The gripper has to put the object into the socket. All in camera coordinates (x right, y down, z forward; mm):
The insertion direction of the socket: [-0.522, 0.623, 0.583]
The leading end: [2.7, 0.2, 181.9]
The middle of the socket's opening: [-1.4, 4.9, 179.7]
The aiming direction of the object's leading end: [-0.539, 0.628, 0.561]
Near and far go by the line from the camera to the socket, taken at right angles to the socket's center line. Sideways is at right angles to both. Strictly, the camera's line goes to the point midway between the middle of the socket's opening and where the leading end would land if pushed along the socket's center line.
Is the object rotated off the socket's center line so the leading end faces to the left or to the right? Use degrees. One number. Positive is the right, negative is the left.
-1

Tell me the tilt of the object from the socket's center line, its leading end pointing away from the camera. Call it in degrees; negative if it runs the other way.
-2

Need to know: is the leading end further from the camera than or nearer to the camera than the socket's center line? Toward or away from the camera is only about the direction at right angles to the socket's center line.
Further
